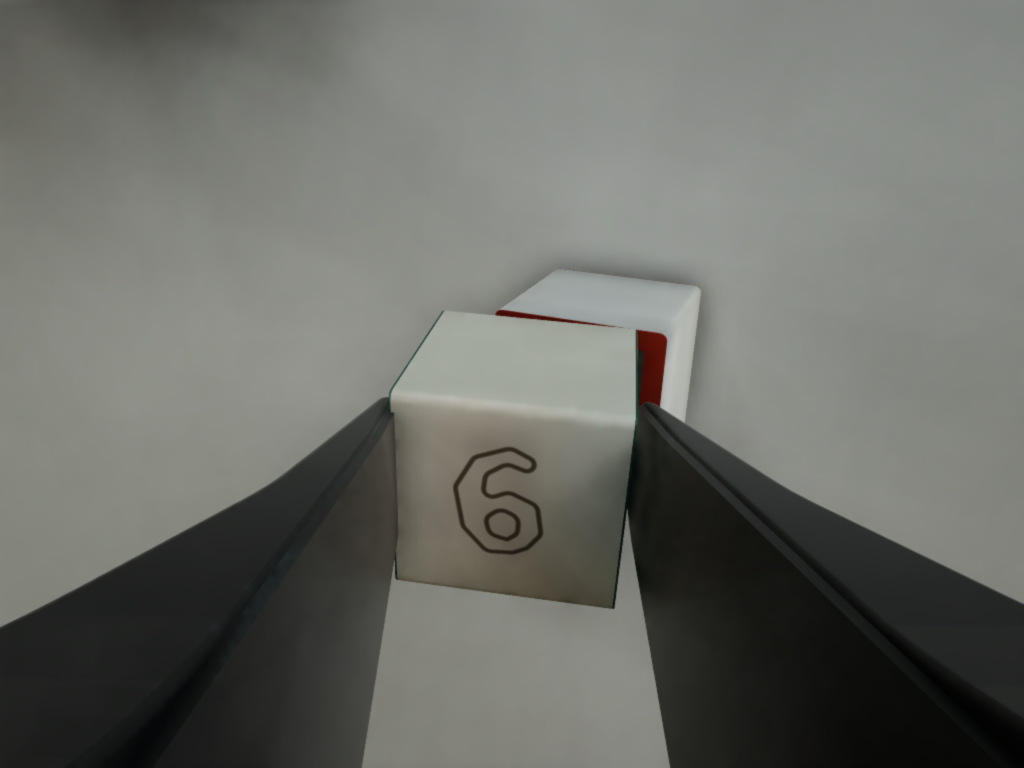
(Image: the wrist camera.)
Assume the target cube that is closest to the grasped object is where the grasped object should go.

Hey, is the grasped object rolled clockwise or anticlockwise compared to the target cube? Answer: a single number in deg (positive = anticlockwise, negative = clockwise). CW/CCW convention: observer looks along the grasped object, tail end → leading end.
-2

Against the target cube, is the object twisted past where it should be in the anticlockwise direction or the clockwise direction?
clockwise

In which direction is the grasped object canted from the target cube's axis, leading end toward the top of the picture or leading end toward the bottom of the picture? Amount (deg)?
up, 3°

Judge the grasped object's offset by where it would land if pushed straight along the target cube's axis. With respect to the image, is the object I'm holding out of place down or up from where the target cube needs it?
up

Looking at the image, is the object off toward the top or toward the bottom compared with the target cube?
It's off toward the top of the image.

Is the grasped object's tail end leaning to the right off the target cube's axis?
yes

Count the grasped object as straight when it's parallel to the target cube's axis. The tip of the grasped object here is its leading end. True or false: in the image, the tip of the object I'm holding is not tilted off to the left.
False

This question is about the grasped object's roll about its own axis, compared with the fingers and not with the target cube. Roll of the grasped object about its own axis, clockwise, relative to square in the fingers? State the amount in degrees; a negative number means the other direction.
0

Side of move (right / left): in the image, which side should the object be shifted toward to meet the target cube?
Right
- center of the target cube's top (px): x=572, y=403
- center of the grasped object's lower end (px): x=534, y=402
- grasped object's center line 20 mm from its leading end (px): x=517, y=467
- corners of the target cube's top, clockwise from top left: x=493, y=308, x=668, y=334, x=650, y=498, x=491, y=462
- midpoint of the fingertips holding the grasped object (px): x=509, y=421
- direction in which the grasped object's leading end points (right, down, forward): [0.15, -0.43, 0.89]
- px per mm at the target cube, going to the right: 5.6
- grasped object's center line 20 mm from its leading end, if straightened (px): x=484, y=455
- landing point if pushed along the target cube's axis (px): x=550, y=385
